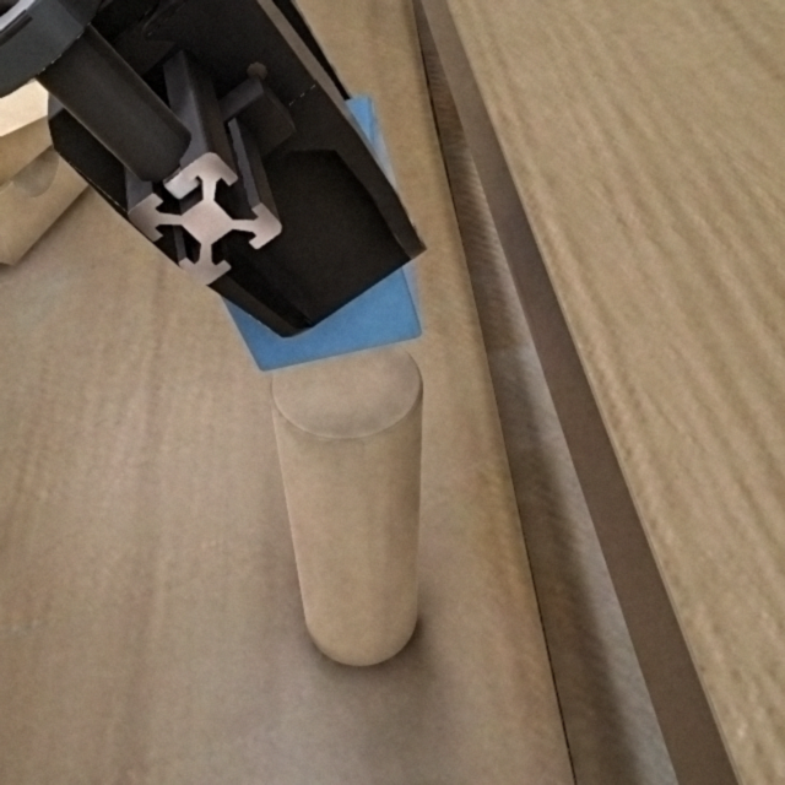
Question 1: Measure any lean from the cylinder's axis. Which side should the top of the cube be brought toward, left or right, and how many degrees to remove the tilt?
Right, 14°
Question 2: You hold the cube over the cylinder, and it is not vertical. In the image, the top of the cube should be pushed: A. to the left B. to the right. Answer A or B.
B
